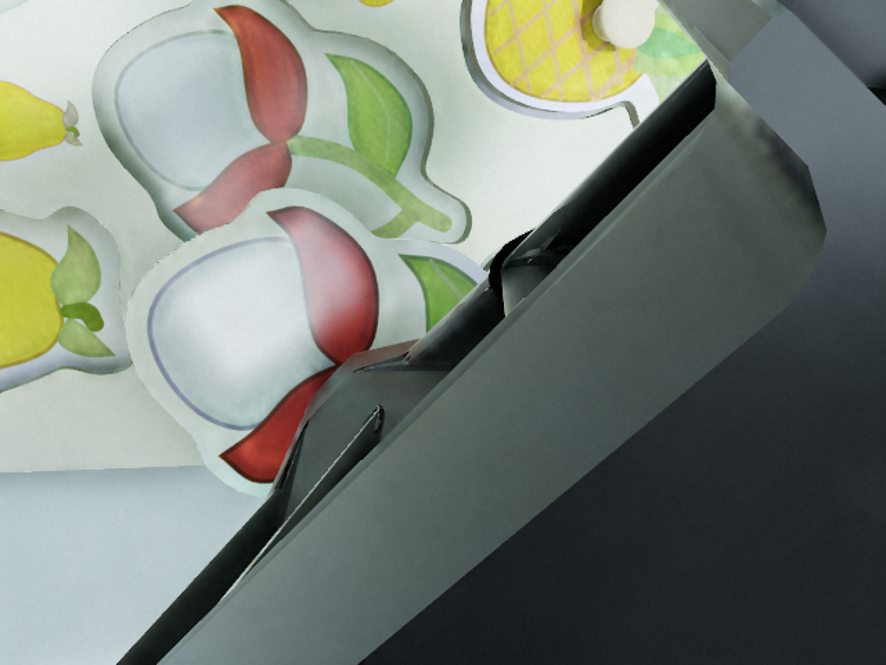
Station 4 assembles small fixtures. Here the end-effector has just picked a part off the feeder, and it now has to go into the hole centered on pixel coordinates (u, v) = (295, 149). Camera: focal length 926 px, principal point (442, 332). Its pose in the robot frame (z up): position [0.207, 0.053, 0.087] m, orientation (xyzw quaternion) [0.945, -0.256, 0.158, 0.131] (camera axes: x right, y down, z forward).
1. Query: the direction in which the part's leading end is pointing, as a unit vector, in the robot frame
[-0.03, -0.07, -1.00]

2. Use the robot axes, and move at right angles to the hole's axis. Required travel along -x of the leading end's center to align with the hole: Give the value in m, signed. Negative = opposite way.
-0.0166

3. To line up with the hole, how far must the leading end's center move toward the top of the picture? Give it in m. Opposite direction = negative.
+0.0377

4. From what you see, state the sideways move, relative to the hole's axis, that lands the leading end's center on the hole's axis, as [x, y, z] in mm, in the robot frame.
[16.6, 33.9, 0.0]

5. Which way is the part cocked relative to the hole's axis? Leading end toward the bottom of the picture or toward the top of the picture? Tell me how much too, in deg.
down, 5°

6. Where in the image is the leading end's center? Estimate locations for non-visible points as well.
(356, 371)

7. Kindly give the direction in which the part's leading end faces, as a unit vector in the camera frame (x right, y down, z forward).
[-0.36, -0.09, 0.93]

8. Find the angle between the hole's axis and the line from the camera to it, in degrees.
13°

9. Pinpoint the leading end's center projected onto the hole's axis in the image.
(343, 146)

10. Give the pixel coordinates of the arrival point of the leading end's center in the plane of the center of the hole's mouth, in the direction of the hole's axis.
(307, 335)
